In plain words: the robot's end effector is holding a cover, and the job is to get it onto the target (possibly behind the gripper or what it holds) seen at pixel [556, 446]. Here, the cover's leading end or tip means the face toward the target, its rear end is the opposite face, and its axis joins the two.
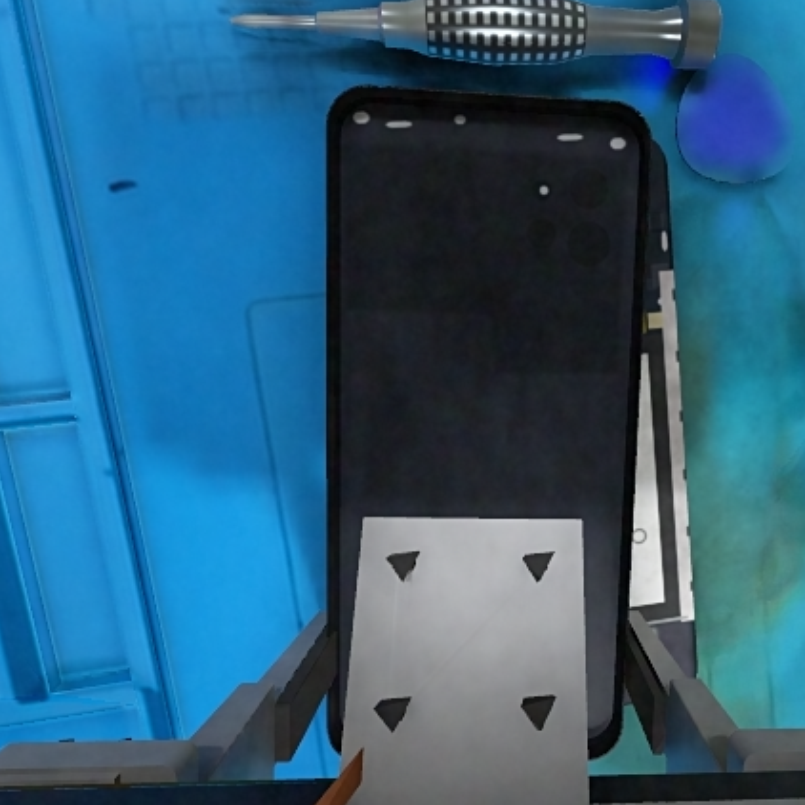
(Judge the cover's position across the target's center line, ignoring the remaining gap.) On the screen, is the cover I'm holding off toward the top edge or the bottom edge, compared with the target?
top
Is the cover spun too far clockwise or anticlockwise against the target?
clockwise
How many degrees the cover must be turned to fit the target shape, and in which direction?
7° counterclockwise
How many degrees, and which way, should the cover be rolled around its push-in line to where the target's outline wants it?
7° counterclockwise.
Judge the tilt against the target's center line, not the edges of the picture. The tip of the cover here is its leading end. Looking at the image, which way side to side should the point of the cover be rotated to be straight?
Left
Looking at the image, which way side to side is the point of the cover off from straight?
Right
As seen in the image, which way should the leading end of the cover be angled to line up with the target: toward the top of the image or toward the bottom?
top
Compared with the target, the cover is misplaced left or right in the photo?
Left
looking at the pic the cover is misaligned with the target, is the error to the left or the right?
to the left
